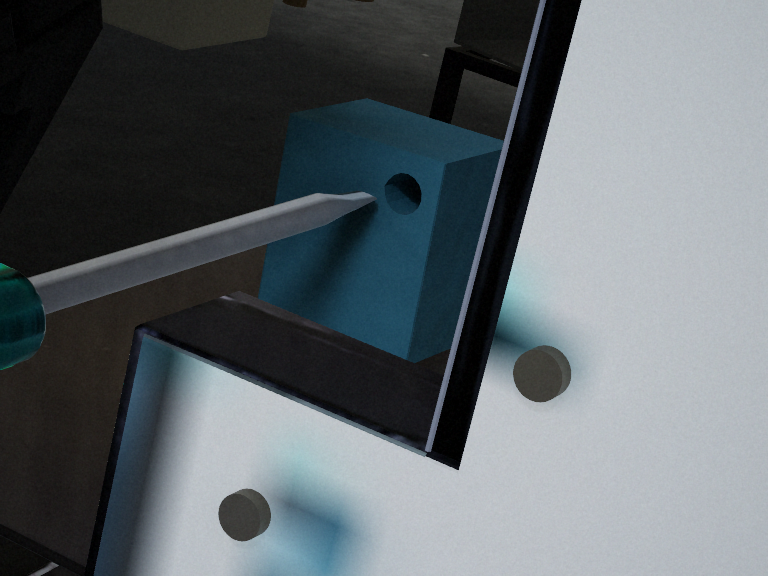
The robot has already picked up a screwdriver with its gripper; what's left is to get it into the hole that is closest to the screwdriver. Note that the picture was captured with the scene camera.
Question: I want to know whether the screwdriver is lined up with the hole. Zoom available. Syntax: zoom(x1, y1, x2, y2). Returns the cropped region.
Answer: zoom(300, 100, 470, 270)
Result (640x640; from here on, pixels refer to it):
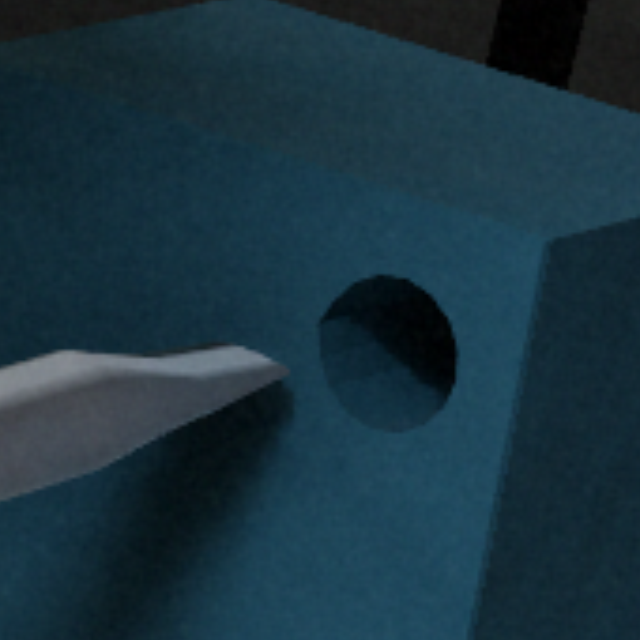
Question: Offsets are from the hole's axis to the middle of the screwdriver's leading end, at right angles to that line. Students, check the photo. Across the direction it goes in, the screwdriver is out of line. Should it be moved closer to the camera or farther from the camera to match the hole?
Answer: Closer
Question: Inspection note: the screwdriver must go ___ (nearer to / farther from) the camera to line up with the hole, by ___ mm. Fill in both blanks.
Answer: Nearer to, 7.7 mm
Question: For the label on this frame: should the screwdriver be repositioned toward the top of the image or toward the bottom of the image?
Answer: Bottom
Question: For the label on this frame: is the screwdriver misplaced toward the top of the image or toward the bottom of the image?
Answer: Top
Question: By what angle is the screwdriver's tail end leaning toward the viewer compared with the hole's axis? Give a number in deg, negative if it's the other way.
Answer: -1
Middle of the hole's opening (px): (386, 352)
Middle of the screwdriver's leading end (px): (252, 357)
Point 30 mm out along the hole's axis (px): (139, 420)
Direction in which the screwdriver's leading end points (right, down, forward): [0.51, -0.18, 0.84]
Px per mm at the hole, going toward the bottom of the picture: 16.0
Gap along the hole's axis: 3.1 mm
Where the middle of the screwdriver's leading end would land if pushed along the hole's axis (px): (276, 351)
